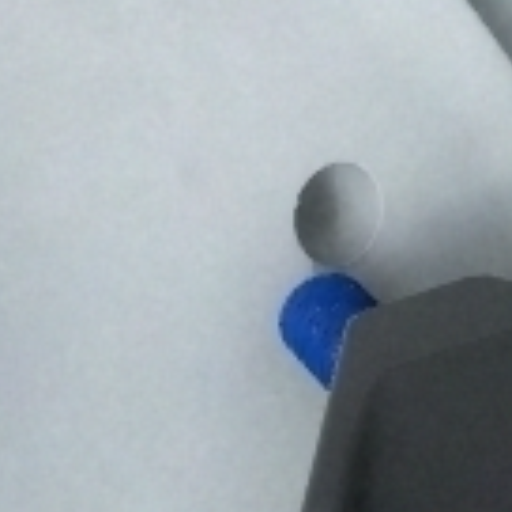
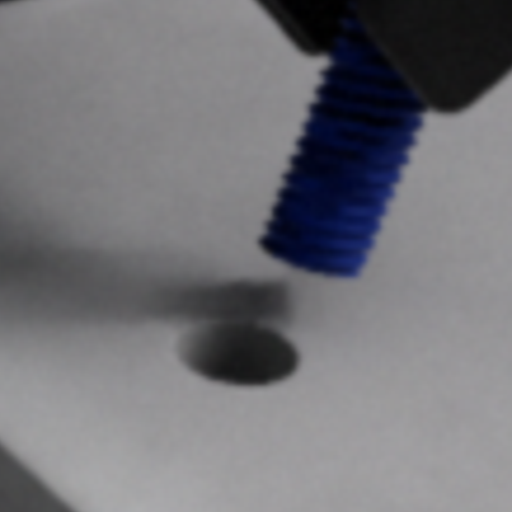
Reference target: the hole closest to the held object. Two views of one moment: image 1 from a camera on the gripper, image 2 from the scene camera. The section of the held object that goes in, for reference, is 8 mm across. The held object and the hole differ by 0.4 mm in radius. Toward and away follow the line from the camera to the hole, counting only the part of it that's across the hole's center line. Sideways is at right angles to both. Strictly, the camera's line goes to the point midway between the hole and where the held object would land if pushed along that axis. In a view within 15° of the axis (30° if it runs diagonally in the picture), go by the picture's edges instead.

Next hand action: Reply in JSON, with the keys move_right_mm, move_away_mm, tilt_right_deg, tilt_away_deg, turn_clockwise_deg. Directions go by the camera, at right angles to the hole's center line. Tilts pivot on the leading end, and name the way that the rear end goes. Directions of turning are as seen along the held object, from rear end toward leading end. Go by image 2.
{"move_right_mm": -3.5, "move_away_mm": -7.9, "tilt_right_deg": -6, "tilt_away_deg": -13, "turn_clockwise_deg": 0}
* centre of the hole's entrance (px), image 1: (339, 214)
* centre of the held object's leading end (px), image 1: (321, 313)
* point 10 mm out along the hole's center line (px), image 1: (405, 234)
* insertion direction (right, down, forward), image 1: [-0.59, -0.14, 0.80]
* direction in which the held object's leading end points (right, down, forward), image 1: [-0.46, -0.36, 0.81]
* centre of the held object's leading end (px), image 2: (309, 259)
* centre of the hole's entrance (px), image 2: (235, 350)
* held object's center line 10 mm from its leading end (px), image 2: (359, 131)
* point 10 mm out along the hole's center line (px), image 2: (264, 232)
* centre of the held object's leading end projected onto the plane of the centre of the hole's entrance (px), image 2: (295, 308)
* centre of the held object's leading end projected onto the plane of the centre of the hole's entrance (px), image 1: (293, 302)
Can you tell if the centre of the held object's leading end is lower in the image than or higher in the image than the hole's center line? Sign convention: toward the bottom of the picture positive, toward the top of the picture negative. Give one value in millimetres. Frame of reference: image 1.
8.5
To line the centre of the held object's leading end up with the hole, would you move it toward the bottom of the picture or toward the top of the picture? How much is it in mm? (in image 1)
up, 8.5 mm
